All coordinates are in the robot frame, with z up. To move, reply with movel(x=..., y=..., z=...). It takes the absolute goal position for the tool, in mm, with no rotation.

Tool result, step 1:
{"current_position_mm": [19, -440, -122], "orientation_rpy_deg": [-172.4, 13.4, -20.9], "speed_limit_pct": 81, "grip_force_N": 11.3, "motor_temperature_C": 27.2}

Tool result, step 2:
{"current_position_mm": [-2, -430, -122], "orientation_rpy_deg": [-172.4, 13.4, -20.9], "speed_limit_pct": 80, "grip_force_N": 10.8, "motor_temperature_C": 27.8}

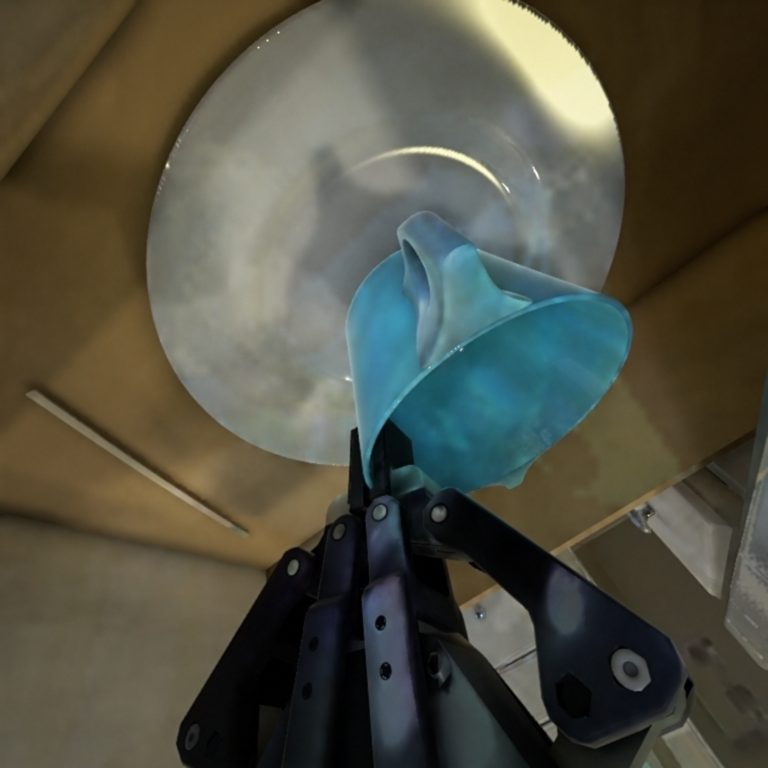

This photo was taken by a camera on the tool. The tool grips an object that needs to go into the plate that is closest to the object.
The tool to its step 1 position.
movel(x=19, y=-440, z=-122)

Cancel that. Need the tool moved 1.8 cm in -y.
movel(x=-2, y=-448, z=-122)

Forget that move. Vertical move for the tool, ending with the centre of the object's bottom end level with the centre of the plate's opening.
movel(x=-2, y=-430, z=-128)
